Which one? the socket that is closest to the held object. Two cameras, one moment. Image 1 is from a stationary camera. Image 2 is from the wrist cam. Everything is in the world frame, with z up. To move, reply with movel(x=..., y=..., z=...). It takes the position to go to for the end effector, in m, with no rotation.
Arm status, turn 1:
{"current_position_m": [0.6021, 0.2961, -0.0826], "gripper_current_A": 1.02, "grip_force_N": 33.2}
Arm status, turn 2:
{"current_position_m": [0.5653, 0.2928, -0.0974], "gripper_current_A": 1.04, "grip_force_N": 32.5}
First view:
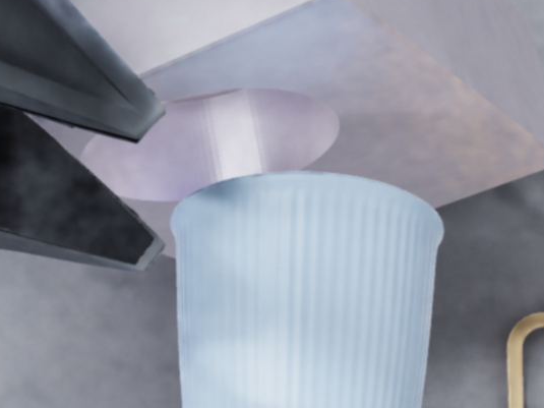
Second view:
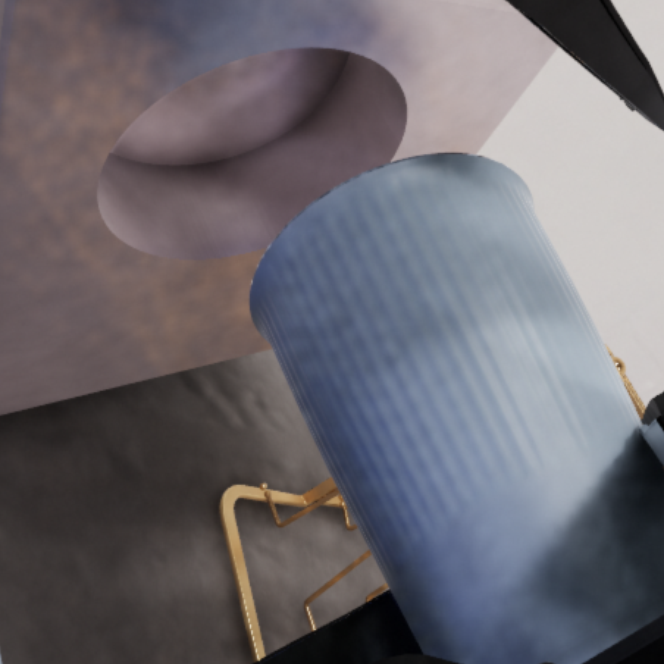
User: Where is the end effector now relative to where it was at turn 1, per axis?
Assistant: [-0.0368, -0.0033, -0.0148]

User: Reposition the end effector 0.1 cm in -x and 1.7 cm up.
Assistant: movel(x=0.5643, y=0.2928, z=-0.0804)
